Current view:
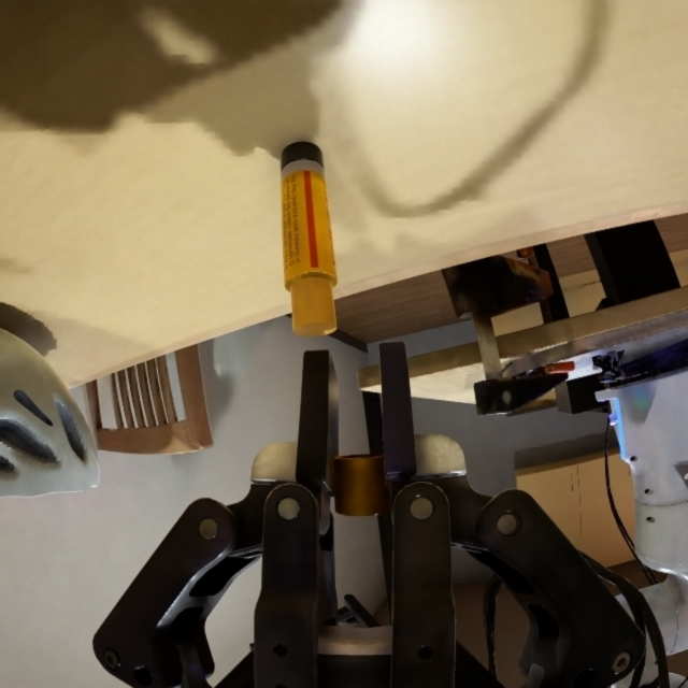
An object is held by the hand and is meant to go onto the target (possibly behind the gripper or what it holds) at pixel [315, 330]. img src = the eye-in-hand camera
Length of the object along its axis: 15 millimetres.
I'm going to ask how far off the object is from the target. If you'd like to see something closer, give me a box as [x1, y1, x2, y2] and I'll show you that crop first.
[180, 260, 480, 560]
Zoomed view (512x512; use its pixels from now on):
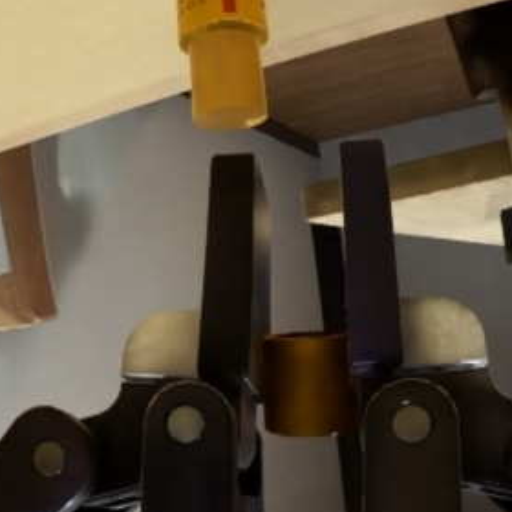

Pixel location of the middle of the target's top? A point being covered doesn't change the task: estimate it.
[230, 119]

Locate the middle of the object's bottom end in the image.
[308, 334]

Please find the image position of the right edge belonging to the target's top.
[267, 115]

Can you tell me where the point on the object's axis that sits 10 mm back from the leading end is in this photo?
[311, 395]

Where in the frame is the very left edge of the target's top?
[193, 123]

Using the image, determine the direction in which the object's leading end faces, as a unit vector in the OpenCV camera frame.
[-0.04, -0.97, 0.26]

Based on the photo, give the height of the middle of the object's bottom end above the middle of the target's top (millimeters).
34 mm

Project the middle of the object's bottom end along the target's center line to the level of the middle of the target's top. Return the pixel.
[283, 128]

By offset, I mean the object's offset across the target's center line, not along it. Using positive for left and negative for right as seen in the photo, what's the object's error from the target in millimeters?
-8 mm

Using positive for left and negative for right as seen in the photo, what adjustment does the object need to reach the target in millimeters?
+8 mm

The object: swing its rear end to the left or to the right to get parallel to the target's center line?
right

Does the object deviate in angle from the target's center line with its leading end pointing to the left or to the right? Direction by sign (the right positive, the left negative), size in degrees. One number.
4

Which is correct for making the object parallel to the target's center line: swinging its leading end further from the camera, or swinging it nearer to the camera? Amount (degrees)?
0°

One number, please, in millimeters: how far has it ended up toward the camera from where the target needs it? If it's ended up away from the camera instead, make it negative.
-8 mm

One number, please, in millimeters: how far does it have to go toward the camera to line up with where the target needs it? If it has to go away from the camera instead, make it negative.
+8 mm
